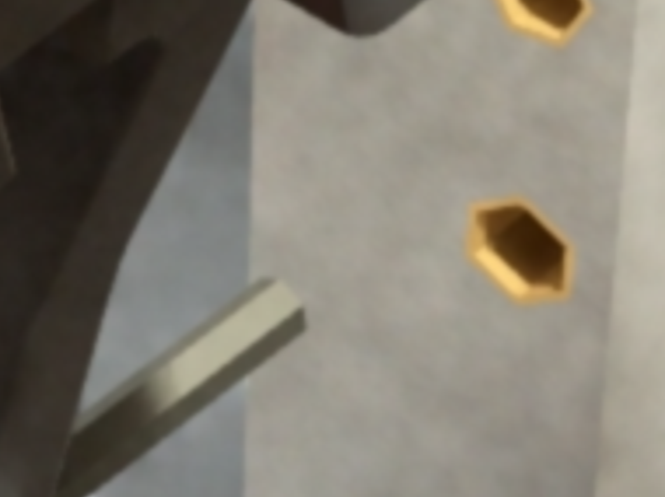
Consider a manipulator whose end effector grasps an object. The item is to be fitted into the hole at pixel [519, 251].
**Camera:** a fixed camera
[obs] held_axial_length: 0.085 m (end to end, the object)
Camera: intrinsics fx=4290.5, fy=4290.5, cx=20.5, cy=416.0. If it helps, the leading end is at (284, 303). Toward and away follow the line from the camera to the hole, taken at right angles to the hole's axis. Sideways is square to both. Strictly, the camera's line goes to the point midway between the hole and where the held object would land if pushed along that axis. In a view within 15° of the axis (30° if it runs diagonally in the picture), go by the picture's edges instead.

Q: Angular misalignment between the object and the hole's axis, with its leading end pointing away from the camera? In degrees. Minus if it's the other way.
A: -16.7
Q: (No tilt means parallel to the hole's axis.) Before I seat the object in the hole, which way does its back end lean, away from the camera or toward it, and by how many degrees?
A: Away from the camera, by 16.7 degrees.
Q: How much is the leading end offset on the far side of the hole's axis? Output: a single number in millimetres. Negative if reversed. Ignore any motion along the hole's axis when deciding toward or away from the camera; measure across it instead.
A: 1
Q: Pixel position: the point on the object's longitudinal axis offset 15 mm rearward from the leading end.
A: (141, 409)
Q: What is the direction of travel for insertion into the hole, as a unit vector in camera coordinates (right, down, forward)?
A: [0.61, -0.49, 0.63]
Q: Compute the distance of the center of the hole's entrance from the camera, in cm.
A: 34.7 cm
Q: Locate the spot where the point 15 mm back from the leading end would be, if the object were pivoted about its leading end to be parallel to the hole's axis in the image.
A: (170, 397)
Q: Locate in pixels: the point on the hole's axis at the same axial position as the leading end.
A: (366, 383)
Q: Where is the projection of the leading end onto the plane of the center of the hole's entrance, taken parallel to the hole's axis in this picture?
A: (440, 175)
